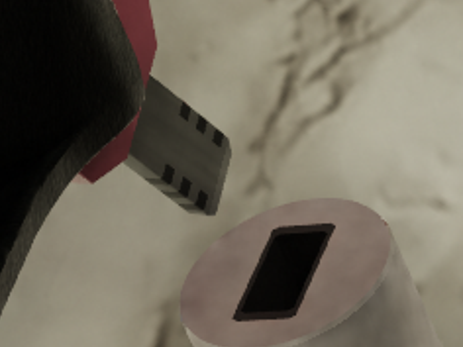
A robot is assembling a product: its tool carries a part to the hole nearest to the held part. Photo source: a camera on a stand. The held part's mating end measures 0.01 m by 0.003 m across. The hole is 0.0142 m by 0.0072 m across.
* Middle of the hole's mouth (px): [284, 271]
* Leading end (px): [220, 184]
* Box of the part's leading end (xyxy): [203, 148, 237, 220]
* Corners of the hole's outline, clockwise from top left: [275, 234], [328, 230], [292, 310], [239, 313]
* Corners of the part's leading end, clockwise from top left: [222, 148], [237, 149], [218, 220], [203, 219]
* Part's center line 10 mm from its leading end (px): [179, 152]
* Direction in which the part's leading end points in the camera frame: [0.47, 0.38, 0.80]
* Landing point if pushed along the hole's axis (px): [262, 272]

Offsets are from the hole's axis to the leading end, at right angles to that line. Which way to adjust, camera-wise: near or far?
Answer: Near.

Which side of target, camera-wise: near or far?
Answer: Far.

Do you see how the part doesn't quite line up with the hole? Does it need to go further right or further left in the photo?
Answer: It needs to go further right.

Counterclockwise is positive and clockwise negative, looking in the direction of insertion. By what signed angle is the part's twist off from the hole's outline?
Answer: -8°

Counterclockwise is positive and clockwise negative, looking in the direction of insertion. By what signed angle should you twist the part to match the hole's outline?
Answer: +8°

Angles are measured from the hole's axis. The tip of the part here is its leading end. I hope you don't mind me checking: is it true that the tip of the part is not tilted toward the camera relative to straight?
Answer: Yes

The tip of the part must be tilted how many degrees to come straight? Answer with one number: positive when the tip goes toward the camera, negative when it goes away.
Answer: +22°

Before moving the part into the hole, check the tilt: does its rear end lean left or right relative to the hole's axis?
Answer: Left

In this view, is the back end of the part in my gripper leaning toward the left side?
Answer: Yes
